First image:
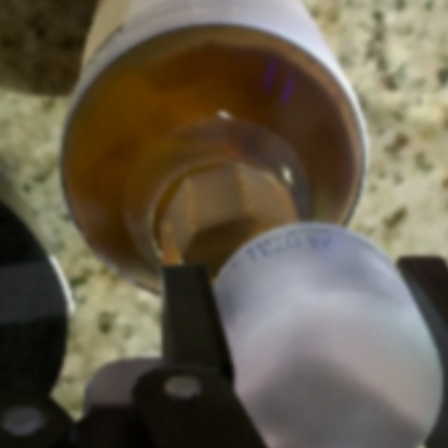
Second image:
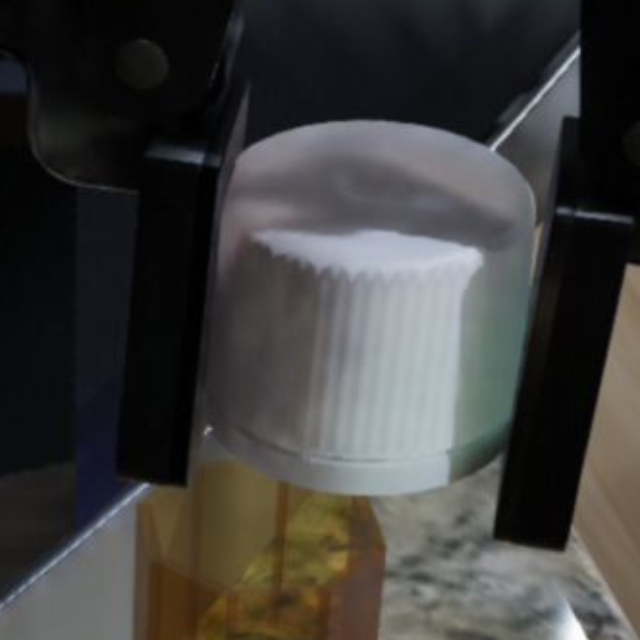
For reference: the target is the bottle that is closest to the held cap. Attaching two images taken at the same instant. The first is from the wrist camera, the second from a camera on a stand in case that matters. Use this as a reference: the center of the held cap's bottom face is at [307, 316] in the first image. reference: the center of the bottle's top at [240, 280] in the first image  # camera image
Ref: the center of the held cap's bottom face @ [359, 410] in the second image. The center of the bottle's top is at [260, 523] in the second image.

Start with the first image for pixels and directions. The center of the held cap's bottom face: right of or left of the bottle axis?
Right
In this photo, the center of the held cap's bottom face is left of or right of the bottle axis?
Right
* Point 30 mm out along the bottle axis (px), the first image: [256, 372]
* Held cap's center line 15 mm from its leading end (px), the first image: [319, 364]
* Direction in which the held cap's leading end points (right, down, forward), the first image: [0.04, -0.36, 0.93]
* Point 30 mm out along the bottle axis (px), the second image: [274, 267]
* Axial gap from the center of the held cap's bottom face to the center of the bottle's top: 14.5 mm
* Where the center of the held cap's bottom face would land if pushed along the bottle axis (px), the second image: [349, 530]
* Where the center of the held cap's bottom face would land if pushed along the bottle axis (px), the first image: [295, 276]
